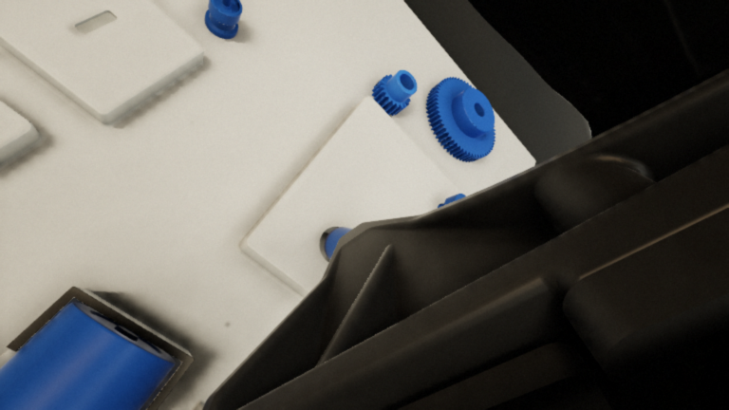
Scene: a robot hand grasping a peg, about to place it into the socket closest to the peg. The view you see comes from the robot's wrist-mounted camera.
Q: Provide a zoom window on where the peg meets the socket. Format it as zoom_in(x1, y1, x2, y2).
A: zoom_in(300, 190, 400, 290)
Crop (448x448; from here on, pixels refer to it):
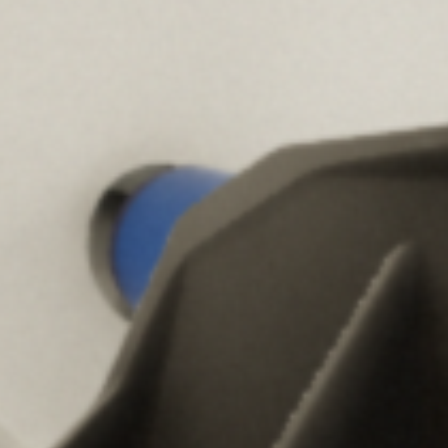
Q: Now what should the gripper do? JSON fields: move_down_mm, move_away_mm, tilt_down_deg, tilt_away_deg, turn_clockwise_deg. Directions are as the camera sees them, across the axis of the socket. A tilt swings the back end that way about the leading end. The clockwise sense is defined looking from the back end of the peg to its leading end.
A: {"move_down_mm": -0.4, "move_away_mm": -0.1, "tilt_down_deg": -14, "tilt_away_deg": 9, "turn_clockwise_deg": 0}
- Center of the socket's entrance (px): [167, 247]
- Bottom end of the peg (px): [184, 246]
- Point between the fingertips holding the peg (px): [307, 251]
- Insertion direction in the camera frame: [-0.53, 0.25, 0.81]
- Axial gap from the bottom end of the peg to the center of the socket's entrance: 3 mm
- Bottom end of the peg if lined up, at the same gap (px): [182, 242]
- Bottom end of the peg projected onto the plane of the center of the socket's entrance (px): [169, 251]
